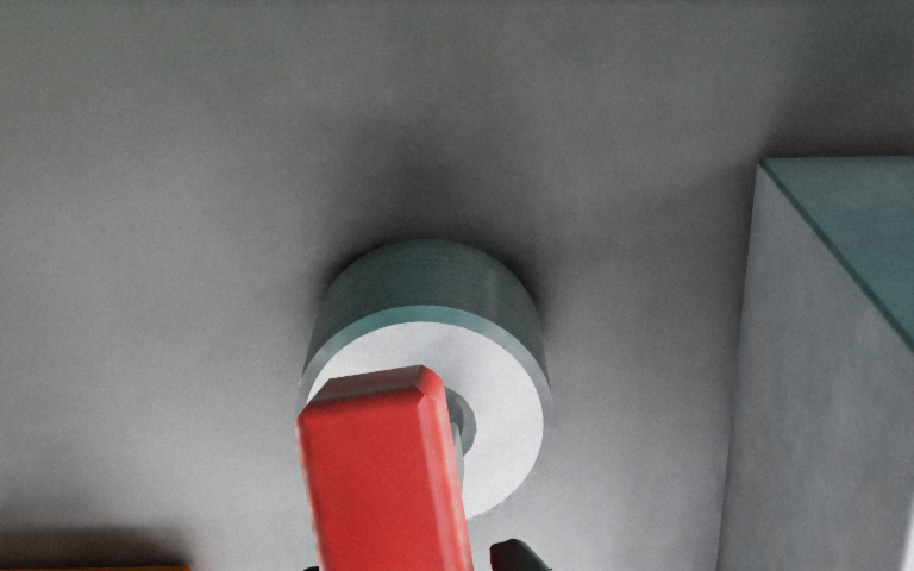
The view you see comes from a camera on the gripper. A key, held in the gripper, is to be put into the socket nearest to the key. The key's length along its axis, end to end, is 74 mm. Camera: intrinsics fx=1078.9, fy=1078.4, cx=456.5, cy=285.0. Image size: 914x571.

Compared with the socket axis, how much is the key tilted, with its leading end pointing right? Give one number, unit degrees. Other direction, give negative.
+3
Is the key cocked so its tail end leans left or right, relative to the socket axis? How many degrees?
3° left
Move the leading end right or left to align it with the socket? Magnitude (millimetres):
2.3 mm left
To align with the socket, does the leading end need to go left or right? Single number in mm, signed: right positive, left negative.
-2.3
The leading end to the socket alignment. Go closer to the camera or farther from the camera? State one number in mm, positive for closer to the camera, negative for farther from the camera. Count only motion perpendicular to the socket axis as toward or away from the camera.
+0.6
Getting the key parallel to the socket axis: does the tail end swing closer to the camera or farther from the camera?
farther
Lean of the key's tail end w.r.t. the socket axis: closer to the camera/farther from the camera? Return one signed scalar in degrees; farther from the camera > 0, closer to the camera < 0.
-20
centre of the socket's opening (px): [424, 428]
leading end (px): [437, 448]
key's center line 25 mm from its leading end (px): [428, 490]
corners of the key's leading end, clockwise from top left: [409, 428], [457, 421], [465, 468], [417, 476]
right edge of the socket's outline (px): [473, 429]
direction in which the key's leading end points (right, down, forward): [0.03, -0.08, 1.00]
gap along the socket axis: 5.2 mm
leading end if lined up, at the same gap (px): [423, 445]
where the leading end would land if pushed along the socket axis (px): [437, 431]
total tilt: 20°
